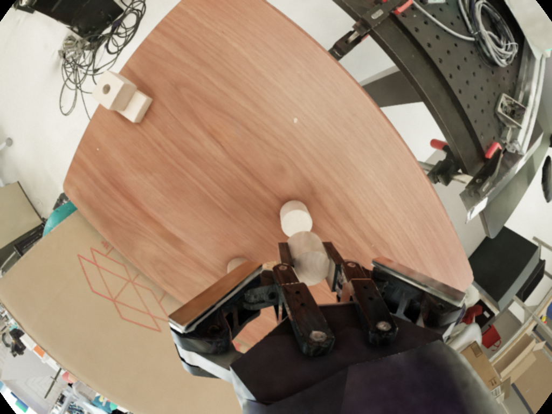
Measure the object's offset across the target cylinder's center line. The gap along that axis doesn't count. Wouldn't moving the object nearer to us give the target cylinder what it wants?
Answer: Yes
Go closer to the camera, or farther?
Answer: Closer.
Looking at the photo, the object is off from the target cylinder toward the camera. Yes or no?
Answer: No
